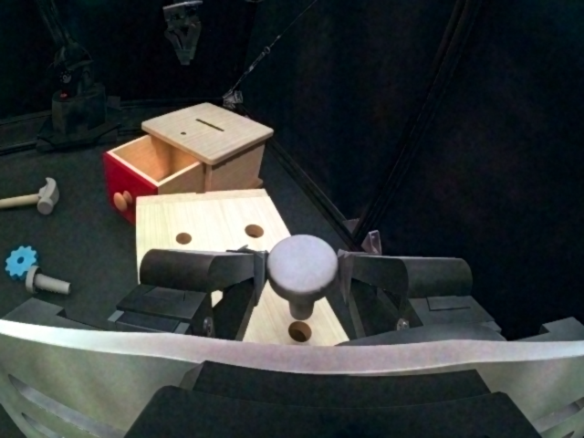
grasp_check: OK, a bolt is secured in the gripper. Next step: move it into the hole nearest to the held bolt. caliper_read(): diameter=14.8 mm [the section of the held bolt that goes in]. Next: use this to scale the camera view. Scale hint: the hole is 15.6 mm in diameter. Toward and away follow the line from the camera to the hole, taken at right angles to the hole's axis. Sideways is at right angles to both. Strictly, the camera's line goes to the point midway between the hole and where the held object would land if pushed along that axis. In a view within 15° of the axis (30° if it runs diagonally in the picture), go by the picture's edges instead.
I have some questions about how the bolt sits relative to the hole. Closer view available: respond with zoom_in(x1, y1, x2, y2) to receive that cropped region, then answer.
zoom_in(260, 240, 380, 360)
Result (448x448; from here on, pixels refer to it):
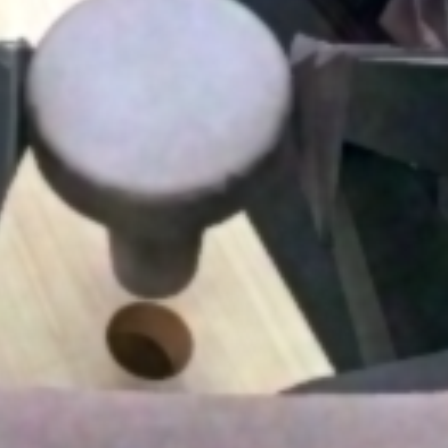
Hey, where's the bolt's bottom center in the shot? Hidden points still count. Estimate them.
[154, 261]
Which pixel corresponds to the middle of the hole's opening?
[150, 340]
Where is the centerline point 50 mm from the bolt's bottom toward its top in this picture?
[158, 100]
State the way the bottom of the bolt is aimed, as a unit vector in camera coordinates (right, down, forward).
[0.02, 0.68, 0.74]
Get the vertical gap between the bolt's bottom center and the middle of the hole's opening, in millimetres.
14 mm
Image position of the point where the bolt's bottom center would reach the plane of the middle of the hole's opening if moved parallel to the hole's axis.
[132, 301]
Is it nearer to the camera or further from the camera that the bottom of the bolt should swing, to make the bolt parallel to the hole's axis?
nearer
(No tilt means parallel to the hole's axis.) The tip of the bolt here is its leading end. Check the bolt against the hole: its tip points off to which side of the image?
Right
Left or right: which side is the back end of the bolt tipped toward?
Left
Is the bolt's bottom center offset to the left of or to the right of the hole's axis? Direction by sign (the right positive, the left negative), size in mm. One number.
-6
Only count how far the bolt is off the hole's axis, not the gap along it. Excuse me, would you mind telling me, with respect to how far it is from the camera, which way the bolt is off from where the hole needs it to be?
Too far from the camera
